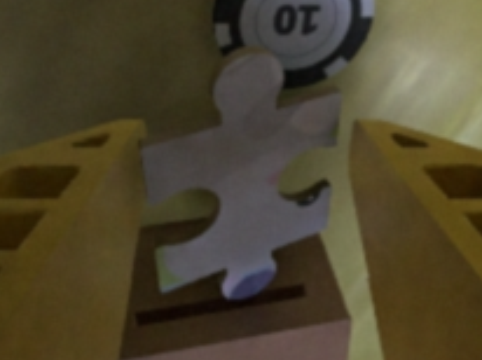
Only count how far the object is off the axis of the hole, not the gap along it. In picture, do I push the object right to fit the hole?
No
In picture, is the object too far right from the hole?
Yes
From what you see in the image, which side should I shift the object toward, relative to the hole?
The left
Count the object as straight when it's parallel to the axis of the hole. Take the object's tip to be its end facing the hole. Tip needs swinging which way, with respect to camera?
Toward the camera.
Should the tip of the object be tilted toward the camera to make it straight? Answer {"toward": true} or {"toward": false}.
{"toward": true}
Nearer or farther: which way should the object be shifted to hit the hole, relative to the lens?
Nearer
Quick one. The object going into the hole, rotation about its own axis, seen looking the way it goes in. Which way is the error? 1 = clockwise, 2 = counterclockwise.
2
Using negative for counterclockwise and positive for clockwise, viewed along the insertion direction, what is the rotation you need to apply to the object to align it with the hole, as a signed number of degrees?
+13°
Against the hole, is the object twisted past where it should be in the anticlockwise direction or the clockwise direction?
anticlockwise
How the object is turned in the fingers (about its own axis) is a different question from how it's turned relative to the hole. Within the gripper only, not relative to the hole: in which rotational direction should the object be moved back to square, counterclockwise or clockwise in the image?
Clockwise
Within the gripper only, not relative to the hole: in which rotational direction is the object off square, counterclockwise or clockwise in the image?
Counterclockwise
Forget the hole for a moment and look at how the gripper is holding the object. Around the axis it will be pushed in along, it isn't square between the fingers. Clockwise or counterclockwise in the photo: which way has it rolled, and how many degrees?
counterclockwise, 22 degrees
